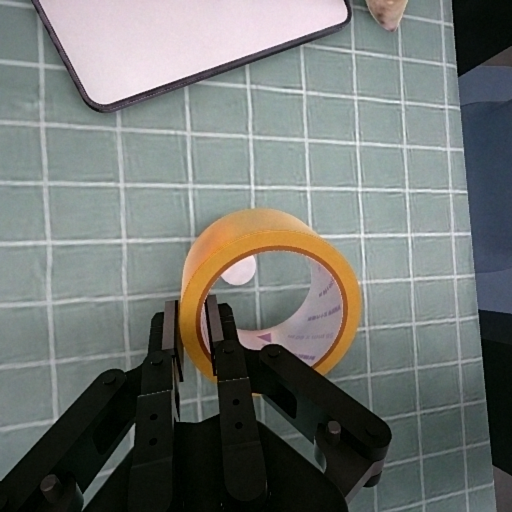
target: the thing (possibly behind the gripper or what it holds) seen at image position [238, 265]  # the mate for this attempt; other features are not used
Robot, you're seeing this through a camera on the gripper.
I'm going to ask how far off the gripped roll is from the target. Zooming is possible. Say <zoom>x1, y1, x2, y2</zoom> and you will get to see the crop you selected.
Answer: <zoom>150, 180, 400, 430</zoom>
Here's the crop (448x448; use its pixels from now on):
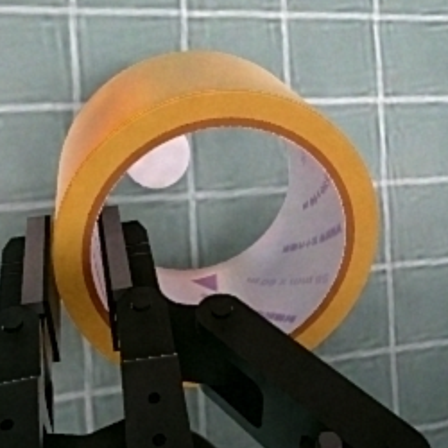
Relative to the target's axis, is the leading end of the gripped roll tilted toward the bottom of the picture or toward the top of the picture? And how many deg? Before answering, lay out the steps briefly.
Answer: Leading end at [191, 179]
50 mm back along its center line: [219, 243]
If it were straight, that would be at [243, 185]
The difference has a component of 58.4 px toward the bottom of the picture
At about 3.47 px/mm, that's 58.4 / 3.47 = 16.8 mm
Its back end leans asin(16.8 / 50) = 20° that way, so its leading end points toward the top of the picture
=> Up, 20°
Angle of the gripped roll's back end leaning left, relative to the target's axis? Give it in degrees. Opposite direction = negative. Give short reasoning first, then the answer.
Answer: Leading end at [191, 179]
50 mm back along its center line: [219, 243]
If it were straight, that would be at [243, 185]
The difference has a component of 20.1 px left
At about 3.24 px/mm, that's 20.1 / 3.24 = 6.2 mm
Its back end leans asin(6.2 / 50) = 7° that way, so its leading end points right
=> 7
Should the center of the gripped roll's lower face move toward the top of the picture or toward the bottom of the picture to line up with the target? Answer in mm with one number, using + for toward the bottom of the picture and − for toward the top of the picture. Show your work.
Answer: Leading end at [191, 179], target at [158, 153]
Gap along the axis ≈ 33.0 mm
Pushed straight on, it lands at [167, 176]
Its miss has a component of 22.9 px toward the bottom of the picture
Scale that way ≈ 2.45 px/mm
Offset = 22.9 / 2.45 = 9.3 mm
=> -9.3
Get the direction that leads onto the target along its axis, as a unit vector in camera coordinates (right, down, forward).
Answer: [-0.30, 0.02, 0.95]
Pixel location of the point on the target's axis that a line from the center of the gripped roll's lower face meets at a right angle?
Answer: [180, 153]
